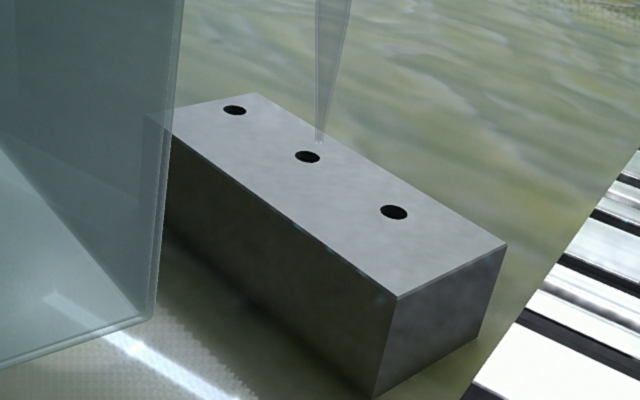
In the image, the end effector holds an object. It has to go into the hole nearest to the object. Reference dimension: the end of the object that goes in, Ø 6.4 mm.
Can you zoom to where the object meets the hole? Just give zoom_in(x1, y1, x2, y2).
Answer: zoom_in(200, 30, 380, 210)
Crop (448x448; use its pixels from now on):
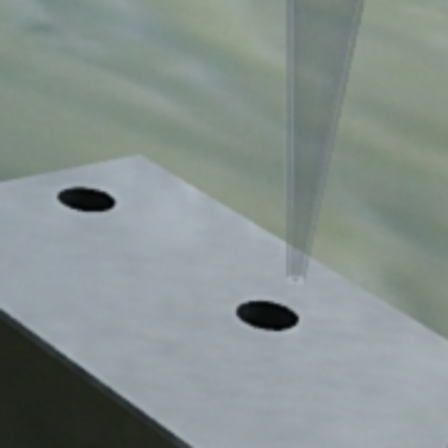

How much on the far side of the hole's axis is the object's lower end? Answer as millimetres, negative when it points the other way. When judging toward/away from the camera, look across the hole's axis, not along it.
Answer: -6.2

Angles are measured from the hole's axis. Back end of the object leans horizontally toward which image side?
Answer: Left

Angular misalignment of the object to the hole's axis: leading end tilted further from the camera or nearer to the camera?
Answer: Further

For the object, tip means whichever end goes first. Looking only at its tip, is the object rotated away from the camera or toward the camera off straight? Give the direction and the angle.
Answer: Away from the camera, 6°

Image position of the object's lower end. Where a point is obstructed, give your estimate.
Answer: (295, 279)

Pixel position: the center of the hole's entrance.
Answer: (267, 315)

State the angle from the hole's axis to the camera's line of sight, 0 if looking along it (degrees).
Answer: 63°

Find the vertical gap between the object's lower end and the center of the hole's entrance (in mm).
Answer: 7.9 mm

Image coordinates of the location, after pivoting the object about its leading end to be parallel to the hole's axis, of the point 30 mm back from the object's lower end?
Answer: (342, 12)

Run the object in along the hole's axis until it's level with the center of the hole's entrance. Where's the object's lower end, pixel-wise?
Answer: (284, 344)

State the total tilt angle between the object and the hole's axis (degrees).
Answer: 7°
